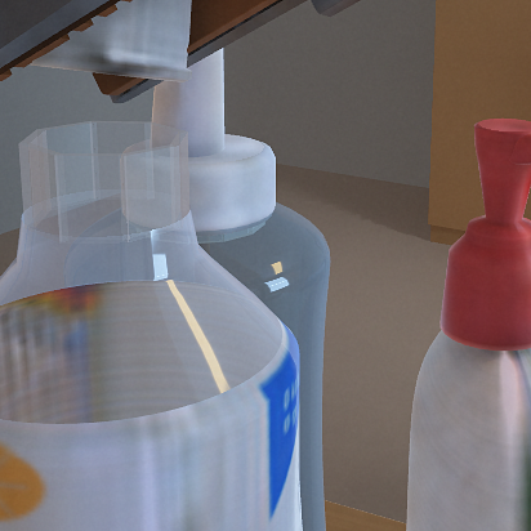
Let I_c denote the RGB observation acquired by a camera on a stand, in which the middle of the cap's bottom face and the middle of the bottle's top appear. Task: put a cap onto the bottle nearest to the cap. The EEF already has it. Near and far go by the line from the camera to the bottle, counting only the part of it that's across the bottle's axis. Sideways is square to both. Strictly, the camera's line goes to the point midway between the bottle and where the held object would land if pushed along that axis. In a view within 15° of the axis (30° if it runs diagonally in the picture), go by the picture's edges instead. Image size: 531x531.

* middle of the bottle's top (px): (106, 137)
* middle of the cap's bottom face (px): (84, 70)
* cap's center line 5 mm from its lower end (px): (87, 36)
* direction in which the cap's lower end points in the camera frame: [-0.12, 0.99, 0.05]
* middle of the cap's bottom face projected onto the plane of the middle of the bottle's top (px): (88, 143)
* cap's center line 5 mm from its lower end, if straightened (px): (82, 36)
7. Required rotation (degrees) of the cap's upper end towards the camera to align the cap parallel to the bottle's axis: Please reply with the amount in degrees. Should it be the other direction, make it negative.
9
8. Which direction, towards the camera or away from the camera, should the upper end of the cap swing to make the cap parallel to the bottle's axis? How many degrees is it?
9 deg towards
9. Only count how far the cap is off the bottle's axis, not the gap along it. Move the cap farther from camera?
Yes
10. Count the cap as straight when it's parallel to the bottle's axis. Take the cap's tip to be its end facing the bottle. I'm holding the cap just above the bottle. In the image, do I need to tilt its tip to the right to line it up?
Yes
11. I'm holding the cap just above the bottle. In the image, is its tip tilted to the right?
No
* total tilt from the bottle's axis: 12 deg
